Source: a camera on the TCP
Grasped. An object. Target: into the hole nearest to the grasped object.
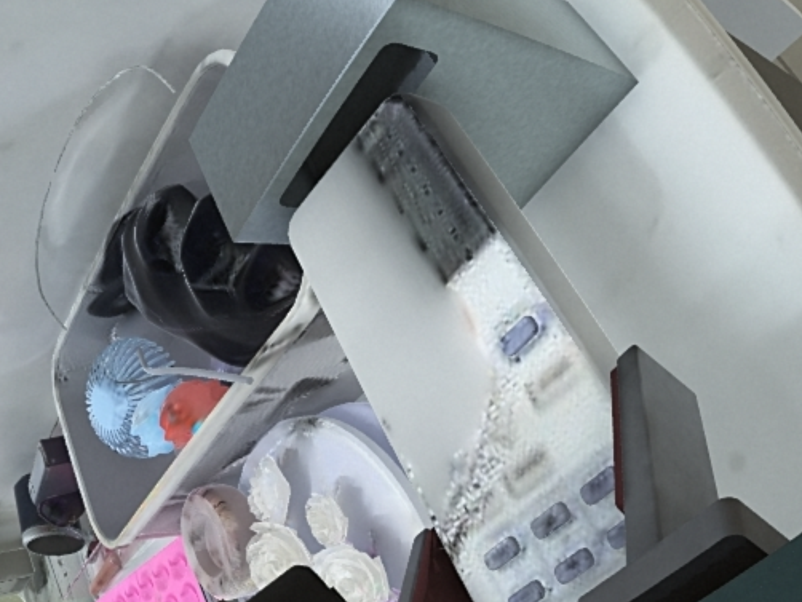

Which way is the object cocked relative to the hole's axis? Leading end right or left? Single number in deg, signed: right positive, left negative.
0

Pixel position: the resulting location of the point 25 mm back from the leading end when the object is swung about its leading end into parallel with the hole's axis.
(397, 231)

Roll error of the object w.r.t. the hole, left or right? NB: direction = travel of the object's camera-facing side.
Right

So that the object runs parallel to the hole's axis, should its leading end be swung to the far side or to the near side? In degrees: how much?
0 degrees

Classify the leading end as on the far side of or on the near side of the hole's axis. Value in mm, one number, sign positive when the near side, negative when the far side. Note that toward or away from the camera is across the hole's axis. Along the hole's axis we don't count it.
-8.9

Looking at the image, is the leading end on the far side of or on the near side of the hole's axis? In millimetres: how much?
8.9 mm to the far side

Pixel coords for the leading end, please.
(355, 161)

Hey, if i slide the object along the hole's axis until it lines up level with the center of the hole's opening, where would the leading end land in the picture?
(353, 157)

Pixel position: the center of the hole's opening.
(354, 132)
